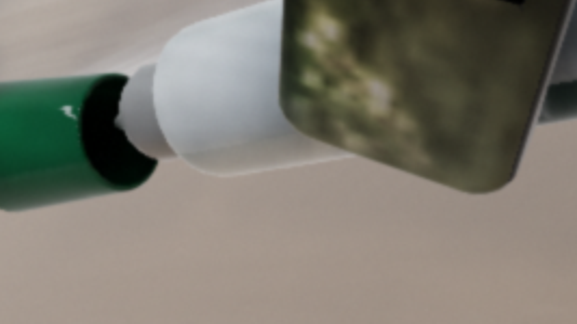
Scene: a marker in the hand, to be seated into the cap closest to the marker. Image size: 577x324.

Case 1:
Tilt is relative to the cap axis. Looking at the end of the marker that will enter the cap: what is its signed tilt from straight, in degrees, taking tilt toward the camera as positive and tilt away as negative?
-3°

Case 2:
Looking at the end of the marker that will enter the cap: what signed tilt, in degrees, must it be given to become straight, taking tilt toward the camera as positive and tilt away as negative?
3°

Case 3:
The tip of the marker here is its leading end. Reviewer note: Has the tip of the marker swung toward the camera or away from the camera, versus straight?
The tip has swung 3° away from the camera.

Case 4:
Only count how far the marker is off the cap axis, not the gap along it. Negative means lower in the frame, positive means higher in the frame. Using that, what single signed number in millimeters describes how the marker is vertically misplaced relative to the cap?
+1 mm

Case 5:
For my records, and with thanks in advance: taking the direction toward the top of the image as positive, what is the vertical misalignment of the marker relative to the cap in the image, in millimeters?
+1 mm

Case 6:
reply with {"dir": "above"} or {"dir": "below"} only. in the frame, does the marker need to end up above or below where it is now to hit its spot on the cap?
{"dir": "below"}

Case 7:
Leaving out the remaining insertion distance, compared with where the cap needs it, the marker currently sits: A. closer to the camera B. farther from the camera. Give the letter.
A

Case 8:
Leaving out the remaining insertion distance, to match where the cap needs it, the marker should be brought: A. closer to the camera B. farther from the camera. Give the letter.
B

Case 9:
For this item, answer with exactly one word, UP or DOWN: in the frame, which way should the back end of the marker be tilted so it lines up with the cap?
DOWN

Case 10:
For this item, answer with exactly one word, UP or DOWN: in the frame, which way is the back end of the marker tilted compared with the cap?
UP

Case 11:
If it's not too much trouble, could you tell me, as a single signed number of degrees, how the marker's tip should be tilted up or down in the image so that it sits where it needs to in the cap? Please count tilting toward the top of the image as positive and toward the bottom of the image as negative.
+3°
